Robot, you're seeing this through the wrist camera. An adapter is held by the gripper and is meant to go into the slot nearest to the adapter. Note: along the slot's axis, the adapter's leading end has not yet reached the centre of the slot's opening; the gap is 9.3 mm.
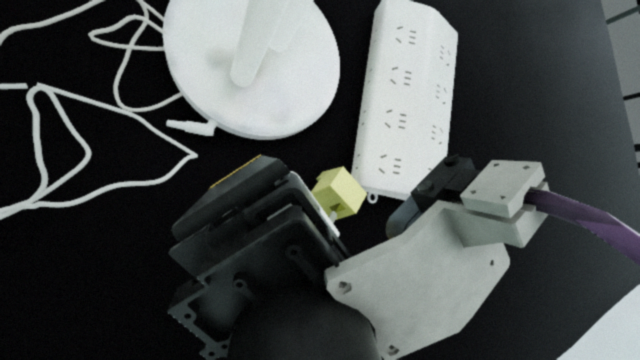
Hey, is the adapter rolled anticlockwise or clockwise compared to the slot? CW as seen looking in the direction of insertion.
Clockwise
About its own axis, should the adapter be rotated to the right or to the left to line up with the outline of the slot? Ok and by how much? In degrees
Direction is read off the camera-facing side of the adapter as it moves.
Left, 12 deg
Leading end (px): [328, 213]
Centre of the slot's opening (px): [337, 208]
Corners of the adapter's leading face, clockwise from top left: [320, 212], [333, 209], [337, 215], [324, 217]
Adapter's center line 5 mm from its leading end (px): [326, 218]
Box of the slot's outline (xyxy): [328, 202, 345, 213]
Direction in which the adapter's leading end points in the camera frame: [0.41, -0.61, 0.68]
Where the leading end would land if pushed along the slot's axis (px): [333, 206]
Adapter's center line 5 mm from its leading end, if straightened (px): [326, 218]
